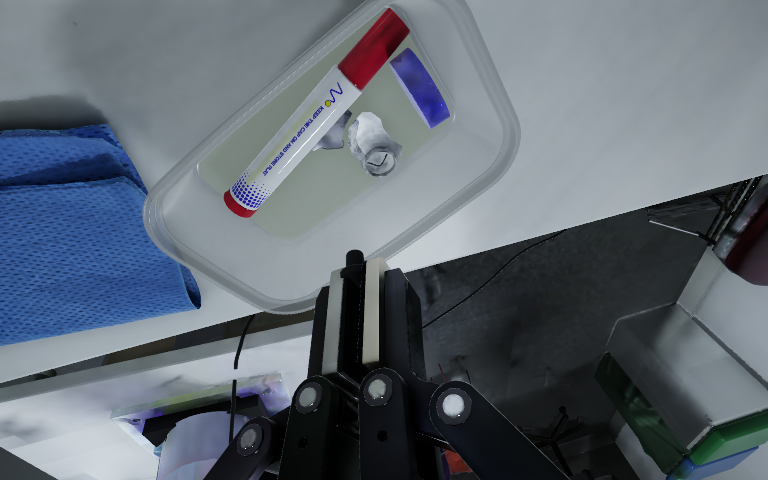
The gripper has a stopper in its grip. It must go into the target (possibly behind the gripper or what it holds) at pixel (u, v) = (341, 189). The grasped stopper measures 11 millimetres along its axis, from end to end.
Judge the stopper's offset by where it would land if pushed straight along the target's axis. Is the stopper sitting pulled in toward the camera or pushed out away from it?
Pulled in toward the camera, 11.8 mm.
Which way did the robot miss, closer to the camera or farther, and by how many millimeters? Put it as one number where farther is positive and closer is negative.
-11.8 mm
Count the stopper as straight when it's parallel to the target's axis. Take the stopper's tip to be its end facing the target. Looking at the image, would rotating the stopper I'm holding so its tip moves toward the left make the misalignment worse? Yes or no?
No
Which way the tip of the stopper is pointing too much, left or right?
It points too much to the right.
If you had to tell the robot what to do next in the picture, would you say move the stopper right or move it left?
I'd say move it right.
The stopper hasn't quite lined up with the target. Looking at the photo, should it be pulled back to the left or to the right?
It should be pulled back to the right.
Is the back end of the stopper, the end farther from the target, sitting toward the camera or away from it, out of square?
Away from it
